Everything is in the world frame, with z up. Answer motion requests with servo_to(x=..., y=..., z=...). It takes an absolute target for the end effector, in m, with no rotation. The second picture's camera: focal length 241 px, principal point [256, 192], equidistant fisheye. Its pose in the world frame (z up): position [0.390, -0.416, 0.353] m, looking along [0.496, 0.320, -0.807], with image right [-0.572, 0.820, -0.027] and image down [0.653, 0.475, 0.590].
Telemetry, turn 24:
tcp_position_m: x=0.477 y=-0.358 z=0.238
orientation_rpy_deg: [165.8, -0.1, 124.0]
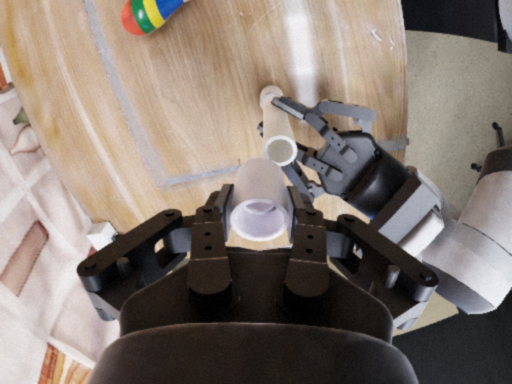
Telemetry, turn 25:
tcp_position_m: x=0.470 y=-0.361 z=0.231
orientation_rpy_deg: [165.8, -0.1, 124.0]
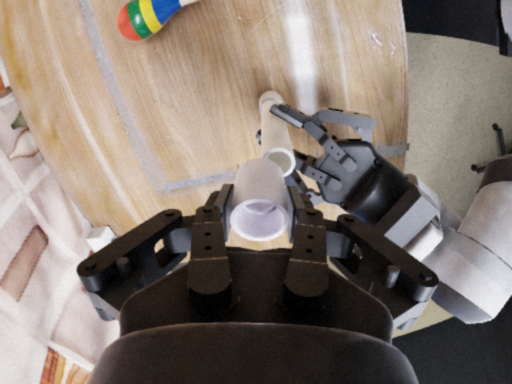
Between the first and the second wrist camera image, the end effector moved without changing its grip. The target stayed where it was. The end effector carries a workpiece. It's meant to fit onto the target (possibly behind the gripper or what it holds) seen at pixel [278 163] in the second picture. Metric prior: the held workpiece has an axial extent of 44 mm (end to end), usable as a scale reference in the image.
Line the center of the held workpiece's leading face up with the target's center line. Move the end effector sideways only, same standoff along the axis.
servo_to(x=0.460, y=-0.351, z=0.231)
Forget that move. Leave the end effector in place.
servo_to(x=0.470, y=-0.361, z=0.231)
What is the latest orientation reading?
[165.8, -0.1, 124.0]
